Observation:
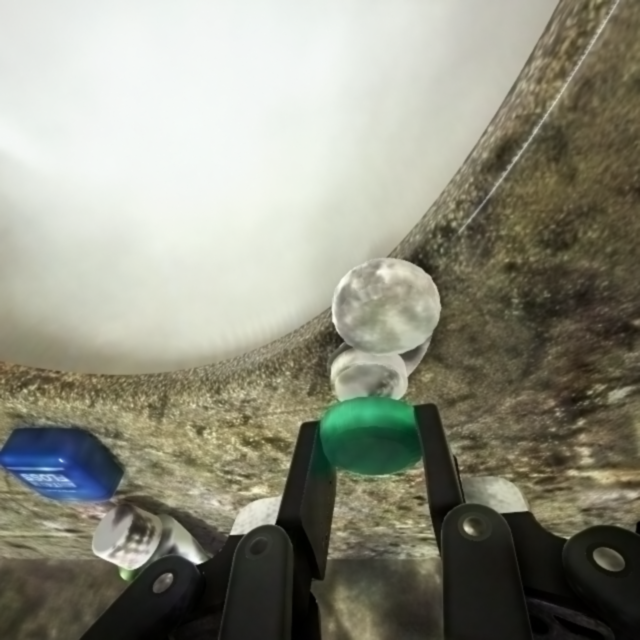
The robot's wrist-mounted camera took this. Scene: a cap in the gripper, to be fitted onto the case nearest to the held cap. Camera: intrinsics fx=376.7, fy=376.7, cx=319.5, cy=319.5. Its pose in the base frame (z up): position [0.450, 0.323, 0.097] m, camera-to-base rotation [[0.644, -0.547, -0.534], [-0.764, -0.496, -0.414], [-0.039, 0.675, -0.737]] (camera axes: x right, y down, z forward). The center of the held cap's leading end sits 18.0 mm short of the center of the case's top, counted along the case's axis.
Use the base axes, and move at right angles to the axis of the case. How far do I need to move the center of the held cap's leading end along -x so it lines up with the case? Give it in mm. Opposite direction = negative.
2.4

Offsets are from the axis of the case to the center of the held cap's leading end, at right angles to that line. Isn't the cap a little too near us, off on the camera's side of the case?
Yes

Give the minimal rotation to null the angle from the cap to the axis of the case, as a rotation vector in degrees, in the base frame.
[1, 1, 0]

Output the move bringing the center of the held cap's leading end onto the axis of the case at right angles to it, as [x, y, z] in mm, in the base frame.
[-2.4, -2.8, 0.0]

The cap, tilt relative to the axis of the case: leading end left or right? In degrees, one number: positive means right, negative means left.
1.1

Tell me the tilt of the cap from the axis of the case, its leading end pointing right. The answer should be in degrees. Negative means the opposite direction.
1.1
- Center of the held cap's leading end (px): [371, 426]
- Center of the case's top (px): [369, 386]
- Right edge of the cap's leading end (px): [424, 425]
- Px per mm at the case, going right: 2.9
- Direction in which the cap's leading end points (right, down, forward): [0.06, -0.67, 0.74]
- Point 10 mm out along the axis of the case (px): [370, 411]
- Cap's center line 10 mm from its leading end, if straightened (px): [373, 456]
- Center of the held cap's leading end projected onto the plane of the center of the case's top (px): [368, 380]
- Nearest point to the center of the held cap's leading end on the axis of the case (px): [372, 432]
